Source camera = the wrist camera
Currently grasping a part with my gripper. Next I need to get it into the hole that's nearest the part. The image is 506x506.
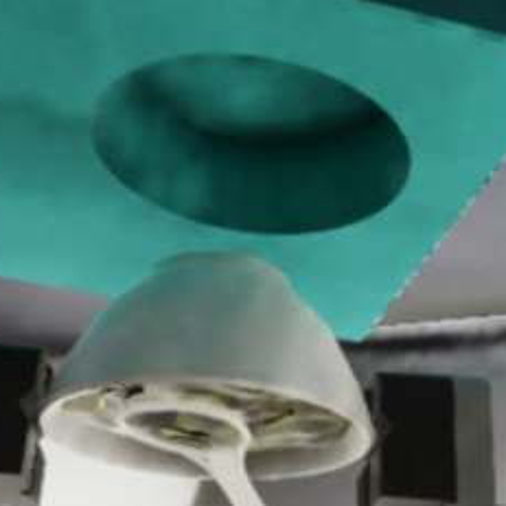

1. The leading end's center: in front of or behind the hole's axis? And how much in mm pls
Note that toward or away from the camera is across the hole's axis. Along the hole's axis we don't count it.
behind, 10.4 mm
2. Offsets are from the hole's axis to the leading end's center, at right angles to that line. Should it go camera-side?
Yes.
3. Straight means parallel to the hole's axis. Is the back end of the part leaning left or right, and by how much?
Right, 3°
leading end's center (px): [219, 283]
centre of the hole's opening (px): [250, 156]
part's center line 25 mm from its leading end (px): [205, 463]
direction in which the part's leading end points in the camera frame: [0.03, -0.92, 0.40]
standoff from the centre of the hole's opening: 14.2 mm
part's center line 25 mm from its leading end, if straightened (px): [193, 461]
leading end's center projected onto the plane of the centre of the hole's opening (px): [232, 194]
